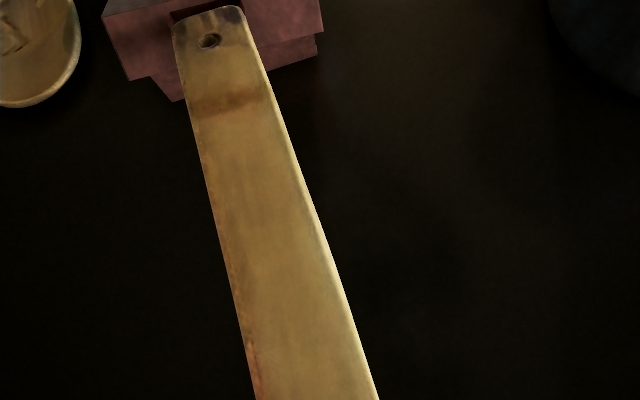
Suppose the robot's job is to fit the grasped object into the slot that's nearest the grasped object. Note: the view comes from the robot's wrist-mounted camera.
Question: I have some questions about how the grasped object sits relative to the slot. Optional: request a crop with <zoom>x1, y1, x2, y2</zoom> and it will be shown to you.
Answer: <zoom>20, 0, 340, 320</zoom>
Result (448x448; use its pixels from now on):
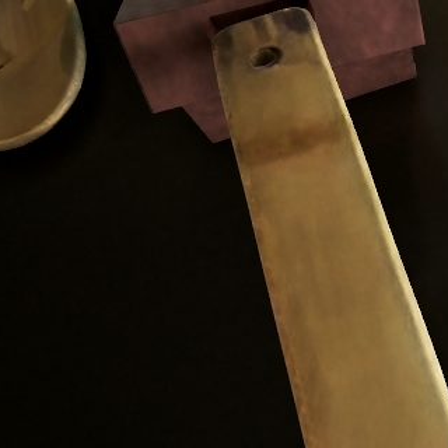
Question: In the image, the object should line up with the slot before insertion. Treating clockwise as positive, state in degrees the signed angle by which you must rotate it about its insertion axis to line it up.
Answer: +3°
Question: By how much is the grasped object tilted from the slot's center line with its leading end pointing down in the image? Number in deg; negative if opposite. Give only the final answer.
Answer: -18
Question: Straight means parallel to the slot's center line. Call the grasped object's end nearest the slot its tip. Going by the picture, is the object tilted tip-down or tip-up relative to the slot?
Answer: tip-up
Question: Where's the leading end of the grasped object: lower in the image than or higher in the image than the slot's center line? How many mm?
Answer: higher, 0.5 mm
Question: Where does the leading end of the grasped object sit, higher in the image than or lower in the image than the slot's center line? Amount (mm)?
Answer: higher, 0.5 mm
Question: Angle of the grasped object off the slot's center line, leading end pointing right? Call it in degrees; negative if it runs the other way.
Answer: -4
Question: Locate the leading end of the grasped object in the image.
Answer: (261, 24)
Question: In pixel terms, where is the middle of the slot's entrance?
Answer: (261, 23)
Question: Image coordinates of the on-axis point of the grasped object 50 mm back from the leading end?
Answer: (301, 165)
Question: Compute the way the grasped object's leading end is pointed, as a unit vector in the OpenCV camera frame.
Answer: [-0.29, -0.77, 0.56]
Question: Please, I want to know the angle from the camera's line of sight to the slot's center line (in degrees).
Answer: 15 degrees
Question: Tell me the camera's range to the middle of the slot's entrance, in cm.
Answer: 18.7 cm
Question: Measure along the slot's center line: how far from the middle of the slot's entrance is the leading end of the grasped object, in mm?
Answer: Unclear from nearly end-on: about 0 to 13 mm. A look from the side would help.
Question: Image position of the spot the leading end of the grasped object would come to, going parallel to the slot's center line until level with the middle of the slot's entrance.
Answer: (261, 21)
